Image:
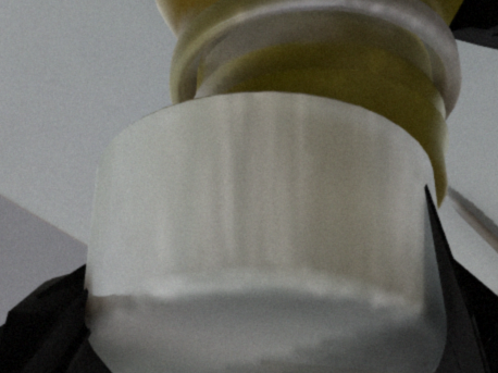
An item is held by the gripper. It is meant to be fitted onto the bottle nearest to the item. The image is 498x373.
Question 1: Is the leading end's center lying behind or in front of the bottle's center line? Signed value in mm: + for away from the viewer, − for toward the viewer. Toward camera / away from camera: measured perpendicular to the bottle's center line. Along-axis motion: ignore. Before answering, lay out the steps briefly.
Leading end at (262, 185), bottle at (324, 206)
Gap along the axis ≈ 2.0 mm
Pushed straight on, it lands at (262, 167)
Its miss has a component of 39.3 px toward the viewer
Scale that way ≈ 5.19 px/mm
Offset = 39.3 / 5.19 = 7.6 mm
Answer: -7.6

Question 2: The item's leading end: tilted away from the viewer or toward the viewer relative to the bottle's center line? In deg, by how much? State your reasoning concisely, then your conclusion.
Leading end at (262, 185)
10 mm back along its center line: (263, 285)
If it were straight, that would be at (262, 284)
The difference has a component of 1.1 px away from the viewer
At about 4.89 px/mm, that's 1.1 / 4.89 = 0.2 mm
Its back end leans asin(0.2 / 10) = 1° that way, so its leading end points toward the viewer
Answer: Toward, 1 degree
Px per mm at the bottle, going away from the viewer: 4.9
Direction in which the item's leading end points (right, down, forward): [0.04, -0.80, 0.59]
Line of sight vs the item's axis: 61 degrees
